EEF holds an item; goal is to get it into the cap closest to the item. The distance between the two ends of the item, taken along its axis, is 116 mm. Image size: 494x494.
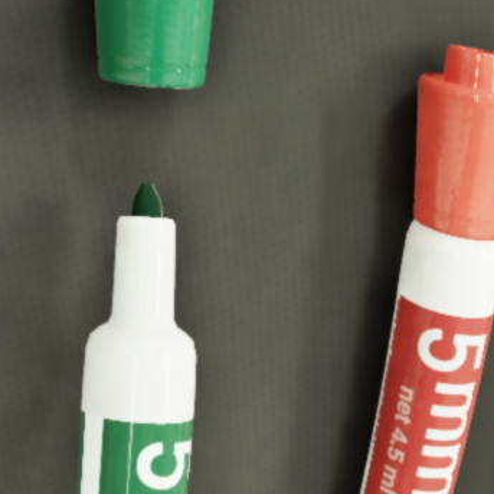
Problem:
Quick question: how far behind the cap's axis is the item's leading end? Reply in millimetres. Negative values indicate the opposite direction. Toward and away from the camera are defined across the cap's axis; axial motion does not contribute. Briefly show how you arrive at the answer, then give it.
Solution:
Leading end at (147, 184), cap at (151, 81)
Gap along the axis ≈ 15.6 mm
Pushed straight in, it lands at (152, 82)
Its miss has a component of 1.6 px toward the viewer
Scale that way ≈ 0.79 px/mm
Offset = 1.6 / 0.79 = 2.0 mm
So: -2.0
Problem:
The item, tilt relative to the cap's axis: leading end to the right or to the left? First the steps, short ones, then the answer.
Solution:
Leading end at (147, 184)
30 mm back along its center line: (139, 380)
If it were straight, that would be at (133, 364)
The difference has a component of 6.6 px to the right
At about 6.31 px/mm, that's 6.6 / 6.31 = 1.0 mm
Its back end leans asin(1.0 / 30) = 2° that way, so its leading end points to the left
So: Left
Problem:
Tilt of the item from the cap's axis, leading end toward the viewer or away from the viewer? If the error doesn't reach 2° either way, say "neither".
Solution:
Away
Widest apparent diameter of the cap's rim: 92 px
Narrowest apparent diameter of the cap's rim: 11 px
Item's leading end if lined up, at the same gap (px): (146, 181)
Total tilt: 16°
